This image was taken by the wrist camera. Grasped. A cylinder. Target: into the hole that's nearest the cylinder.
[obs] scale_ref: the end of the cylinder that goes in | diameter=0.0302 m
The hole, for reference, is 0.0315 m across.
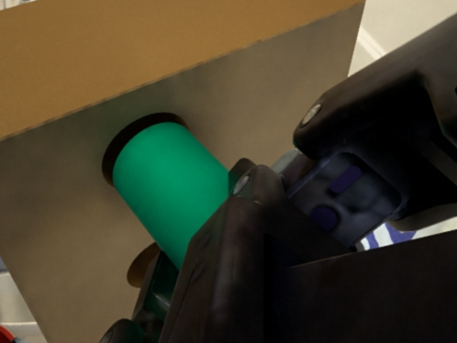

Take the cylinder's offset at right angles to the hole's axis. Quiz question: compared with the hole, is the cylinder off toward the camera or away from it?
Away from it

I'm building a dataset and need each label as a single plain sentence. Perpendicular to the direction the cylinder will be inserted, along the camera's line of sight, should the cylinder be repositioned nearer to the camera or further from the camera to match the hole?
It should be repositioned nearer to the camera.

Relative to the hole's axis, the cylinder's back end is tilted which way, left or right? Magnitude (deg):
4° right

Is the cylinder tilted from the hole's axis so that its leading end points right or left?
left

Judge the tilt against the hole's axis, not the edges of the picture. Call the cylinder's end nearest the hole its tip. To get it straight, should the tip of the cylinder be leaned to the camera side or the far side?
Lean it 2° to the camera side.
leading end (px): [153, 161]
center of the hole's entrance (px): [147, 152]
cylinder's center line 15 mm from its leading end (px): [178, 189]
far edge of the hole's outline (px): [165, 176]
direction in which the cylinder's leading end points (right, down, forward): [-0.59, -0.56, 0.58]
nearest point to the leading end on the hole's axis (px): [151, 157]
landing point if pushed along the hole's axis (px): [149, 156]
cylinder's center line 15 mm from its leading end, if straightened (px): [176, 191]
